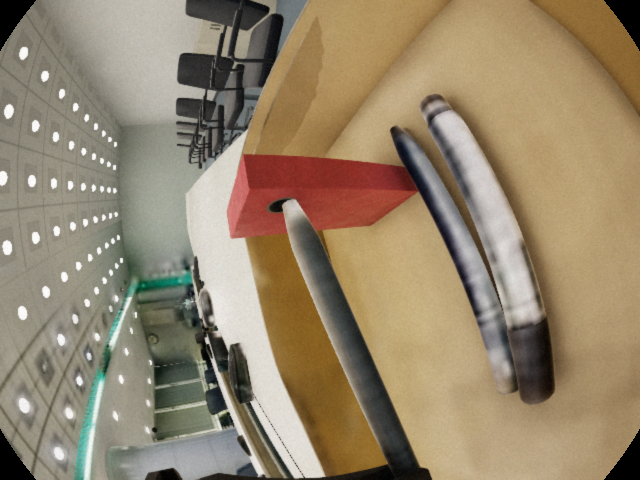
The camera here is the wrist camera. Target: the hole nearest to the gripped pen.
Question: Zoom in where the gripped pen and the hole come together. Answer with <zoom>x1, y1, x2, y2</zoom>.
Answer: <zoom>220, 150, 370, 300</zoom>
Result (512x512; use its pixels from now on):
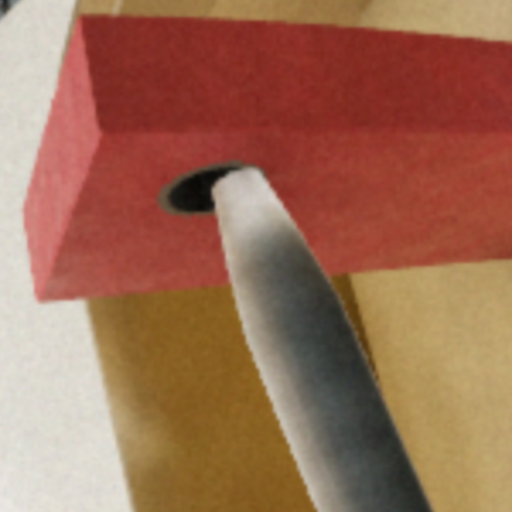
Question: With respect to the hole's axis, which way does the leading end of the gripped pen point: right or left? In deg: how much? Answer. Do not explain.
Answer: 7° left
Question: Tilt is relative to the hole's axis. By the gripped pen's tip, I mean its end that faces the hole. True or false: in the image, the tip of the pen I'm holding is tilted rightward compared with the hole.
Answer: False
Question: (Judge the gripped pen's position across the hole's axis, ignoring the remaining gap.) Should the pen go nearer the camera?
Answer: No
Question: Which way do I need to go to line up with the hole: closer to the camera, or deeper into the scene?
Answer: Deeper into the scene.
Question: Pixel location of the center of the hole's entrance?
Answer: [212, 190]
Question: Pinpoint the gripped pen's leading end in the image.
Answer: [236, 182]
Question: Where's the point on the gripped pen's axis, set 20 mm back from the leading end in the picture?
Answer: [303, 342]
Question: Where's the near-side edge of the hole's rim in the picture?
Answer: [206, 170]
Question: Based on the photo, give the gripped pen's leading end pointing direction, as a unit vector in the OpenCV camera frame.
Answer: [-0.39, -0.88, 0.26]
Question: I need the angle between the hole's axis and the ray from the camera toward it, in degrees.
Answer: 64
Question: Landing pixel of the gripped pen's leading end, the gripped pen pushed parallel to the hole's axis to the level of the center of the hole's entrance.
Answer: [229, 157]
